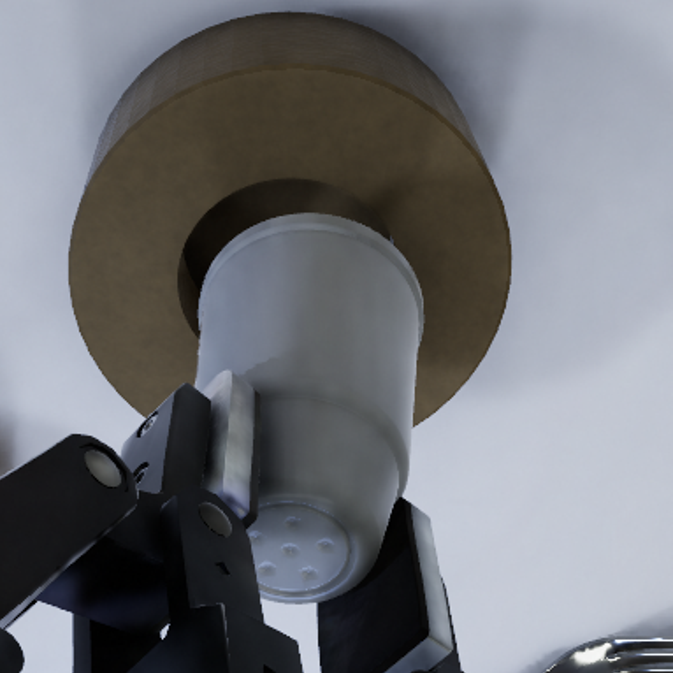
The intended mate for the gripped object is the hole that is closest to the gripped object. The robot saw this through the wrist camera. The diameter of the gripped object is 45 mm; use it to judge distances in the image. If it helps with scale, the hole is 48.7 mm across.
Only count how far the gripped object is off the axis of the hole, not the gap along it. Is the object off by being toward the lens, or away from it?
Toward the lens, 3.7 mm.

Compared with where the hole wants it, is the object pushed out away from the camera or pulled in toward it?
Pulled in

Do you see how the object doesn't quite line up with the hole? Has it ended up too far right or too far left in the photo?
It's ended up too far right.

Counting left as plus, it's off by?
-4.2 mm

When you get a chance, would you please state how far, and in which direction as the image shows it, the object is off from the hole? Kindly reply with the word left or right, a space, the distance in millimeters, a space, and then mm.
right 4.2 mm

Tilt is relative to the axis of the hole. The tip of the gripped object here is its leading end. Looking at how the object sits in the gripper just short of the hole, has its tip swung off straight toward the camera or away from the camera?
Its tip has swung 5° toward the camera.

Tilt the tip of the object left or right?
Left
